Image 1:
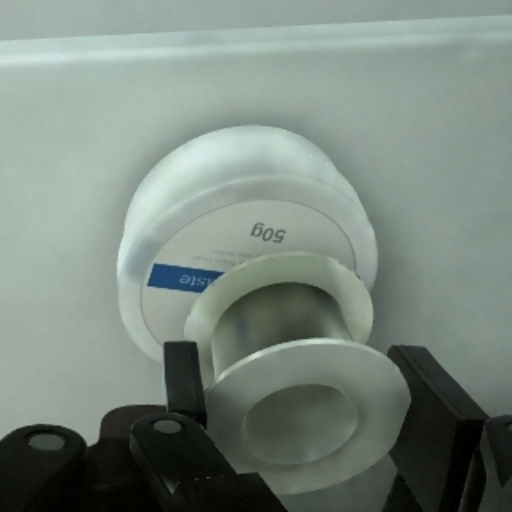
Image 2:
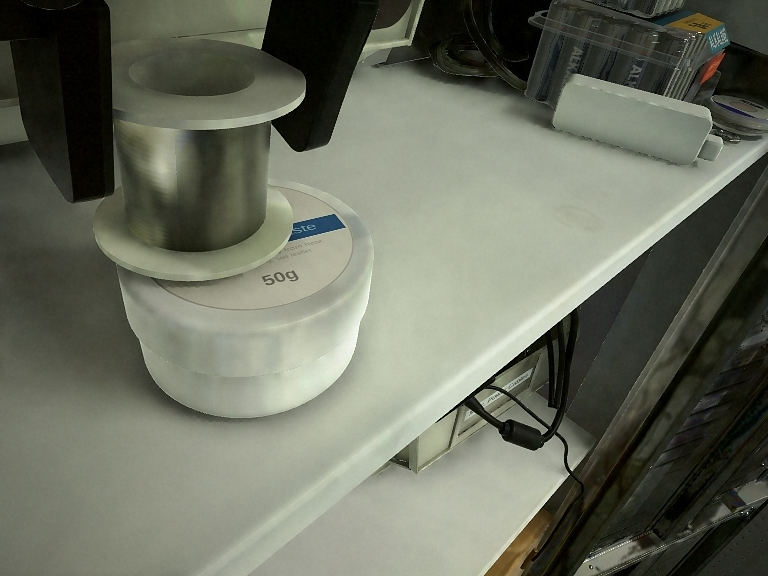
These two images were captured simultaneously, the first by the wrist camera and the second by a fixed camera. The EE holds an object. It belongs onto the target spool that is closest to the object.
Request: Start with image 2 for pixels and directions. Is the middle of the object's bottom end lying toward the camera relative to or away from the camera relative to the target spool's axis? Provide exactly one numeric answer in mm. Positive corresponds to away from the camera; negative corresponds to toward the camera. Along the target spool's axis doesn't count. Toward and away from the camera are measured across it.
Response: 4.4
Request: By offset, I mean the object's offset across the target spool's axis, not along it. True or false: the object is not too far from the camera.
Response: False
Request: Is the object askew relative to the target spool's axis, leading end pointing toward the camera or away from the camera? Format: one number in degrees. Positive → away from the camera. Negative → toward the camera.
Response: -0.3
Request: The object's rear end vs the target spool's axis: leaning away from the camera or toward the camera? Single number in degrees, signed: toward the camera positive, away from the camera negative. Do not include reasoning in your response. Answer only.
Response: -0.3
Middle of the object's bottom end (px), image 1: [275, 330]
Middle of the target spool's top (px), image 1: [245, 291]
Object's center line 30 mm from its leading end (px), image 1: [296, 420]
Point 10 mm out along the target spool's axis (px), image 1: [251, 317]
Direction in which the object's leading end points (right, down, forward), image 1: [0.02, -0.67, 0.74]
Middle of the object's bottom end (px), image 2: [198, 219]
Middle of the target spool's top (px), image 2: [252, 238]
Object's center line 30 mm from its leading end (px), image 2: [190, 86]
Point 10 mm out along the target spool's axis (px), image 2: [252, 199]
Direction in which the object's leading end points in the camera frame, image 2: [-0.15, 0.78, 0.61]
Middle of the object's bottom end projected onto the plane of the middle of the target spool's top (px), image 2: [198, 227]
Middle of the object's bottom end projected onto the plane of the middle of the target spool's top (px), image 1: [274, 324]
